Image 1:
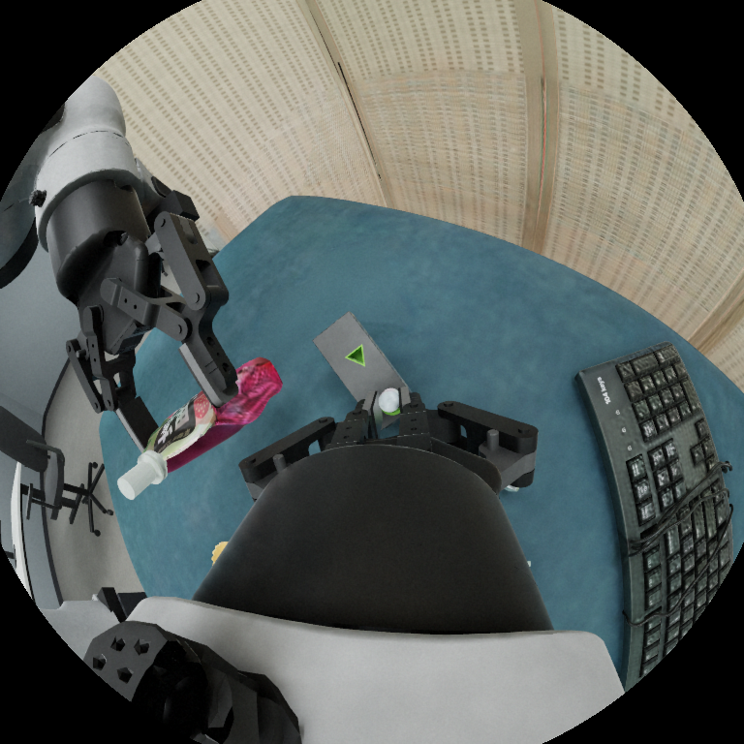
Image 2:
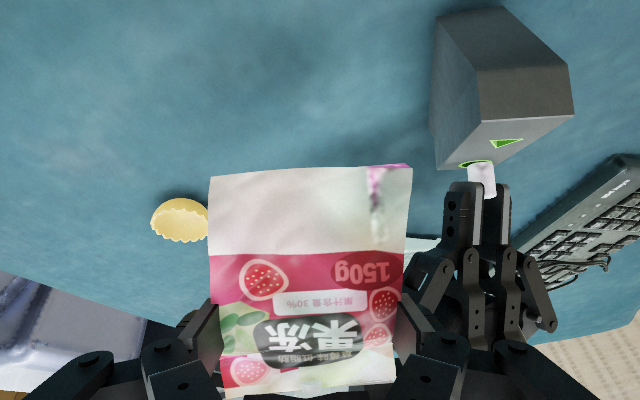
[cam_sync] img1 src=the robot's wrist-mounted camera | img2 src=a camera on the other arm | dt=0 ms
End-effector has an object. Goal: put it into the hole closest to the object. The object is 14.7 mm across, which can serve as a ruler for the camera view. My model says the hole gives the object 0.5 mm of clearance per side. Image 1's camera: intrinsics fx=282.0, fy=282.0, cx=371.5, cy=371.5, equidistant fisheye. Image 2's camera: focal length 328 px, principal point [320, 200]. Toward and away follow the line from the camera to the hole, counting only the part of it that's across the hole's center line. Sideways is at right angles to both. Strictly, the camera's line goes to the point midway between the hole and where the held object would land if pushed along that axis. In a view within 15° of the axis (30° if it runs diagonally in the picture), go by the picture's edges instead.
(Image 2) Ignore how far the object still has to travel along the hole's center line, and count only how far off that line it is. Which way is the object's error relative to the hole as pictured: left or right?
Right

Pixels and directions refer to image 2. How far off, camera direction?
2.5 mm too close to the camera.

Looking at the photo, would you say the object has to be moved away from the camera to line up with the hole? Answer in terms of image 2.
Yes

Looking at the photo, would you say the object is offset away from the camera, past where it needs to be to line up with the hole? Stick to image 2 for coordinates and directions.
No
